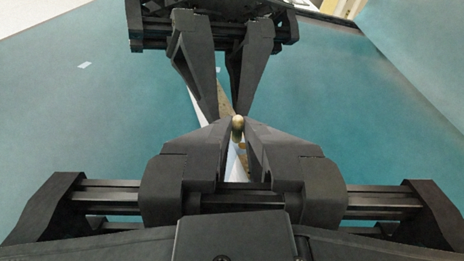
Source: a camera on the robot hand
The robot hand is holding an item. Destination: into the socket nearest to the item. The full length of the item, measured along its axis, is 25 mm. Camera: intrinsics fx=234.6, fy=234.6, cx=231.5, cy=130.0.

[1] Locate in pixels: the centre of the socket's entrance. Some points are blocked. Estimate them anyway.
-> (242, 145)

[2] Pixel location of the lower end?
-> (236, 140)

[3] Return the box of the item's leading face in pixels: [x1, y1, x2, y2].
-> [231, 136, 241, 144]

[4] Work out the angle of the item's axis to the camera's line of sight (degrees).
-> 38°

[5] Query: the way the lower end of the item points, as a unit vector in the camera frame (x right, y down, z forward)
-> [-0.03, 0.65, 0.76]

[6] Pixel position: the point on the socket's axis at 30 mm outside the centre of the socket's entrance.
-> (251, 116)

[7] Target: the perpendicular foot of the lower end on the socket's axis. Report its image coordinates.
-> (244, 139)

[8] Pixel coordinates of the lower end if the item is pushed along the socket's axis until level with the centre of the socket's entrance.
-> (234, 146)

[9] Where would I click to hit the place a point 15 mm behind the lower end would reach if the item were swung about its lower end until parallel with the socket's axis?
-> (240, 125)

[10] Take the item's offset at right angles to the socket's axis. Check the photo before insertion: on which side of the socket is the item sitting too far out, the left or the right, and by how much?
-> The left, 6 mm

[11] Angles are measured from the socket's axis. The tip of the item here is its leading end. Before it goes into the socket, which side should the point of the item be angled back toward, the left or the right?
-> It should be angled back toward the left.

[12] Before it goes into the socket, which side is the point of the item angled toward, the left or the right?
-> It's angled toward the right.

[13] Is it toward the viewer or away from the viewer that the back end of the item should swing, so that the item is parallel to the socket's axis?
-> away

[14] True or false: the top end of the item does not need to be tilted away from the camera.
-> False

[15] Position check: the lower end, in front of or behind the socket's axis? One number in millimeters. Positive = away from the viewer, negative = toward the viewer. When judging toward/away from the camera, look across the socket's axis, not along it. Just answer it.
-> -3

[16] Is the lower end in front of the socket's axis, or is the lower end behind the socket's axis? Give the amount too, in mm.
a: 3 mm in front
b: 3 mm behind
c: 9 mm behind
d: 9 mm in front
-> a
